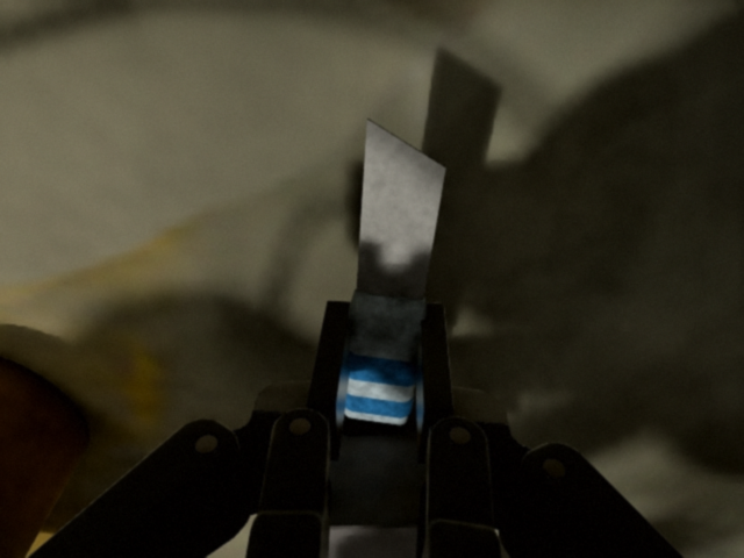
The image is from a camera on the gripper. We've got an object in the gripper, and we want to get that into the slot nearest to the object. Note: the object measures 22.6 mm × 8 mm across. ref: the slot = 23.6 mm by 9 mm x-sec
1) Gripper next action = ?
Tilt the object's tail end 10 degrees left and 3 degrees to the far side, pivoting on its leading end. Turn it 5 degrees counterclockwise, as seen from its tail end. Then slide it straight in.

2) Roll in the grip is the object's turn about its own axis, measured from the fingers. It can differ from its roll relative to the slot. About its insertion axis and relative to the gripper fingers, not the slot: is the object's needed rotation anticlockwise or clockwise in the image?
anticlockwise

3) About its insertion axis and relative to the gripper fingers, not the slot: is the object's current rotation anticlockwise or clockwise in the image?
clockwise

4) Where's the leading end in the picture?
(375,417)

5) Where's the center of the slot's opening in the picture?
(375,424)

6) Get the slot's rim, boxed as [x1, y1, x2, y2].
[340, 412, 410, 436]

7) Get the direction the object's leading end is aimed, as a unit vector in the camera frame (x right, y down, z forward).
[-0.07, 0.78, 0.62]

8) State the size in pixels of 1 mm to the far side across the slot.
2.5

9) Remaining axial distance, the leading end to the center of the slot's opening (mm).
4.4 mm

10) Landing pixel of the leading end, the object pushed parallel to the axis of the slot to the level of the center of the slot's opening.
(376,425)

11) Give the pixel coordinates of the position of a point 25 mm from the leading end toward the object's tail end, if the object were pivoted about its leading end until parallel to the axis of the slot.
(367,364)

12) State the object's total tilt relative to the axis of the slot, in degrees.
10
